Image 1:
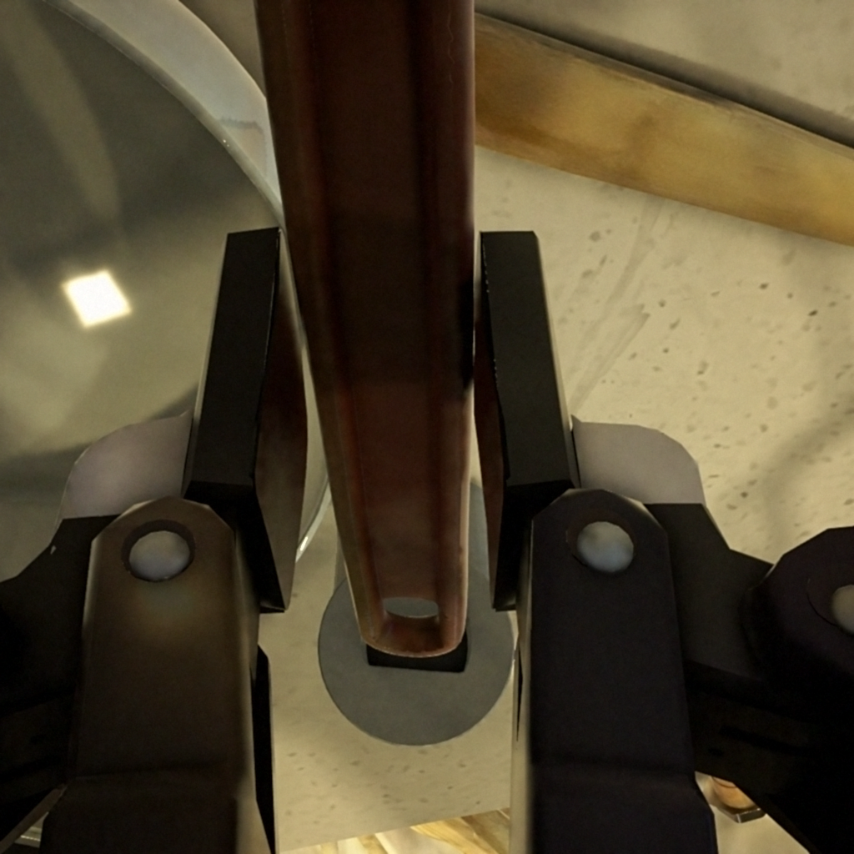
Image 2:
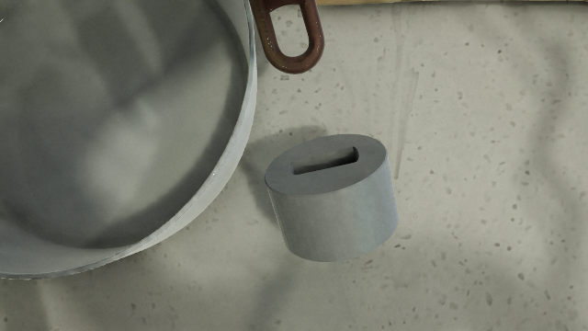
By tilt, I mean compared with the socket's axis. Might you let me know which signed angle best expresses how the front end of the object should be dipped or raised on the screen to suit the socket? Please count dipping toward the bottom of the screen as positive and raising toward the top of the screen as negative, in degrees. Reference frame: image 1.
-16.6°
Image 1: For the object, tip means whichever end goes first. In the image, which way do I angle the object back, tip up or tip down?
Tip up
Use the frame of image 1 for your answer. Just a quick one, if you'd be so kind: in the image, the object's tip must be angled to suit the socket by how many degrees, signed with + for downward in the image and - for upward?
-16.6°
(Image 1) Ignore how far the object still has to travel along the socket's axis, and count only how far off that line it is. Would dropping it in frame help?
No
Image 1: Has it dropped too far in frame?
Yes
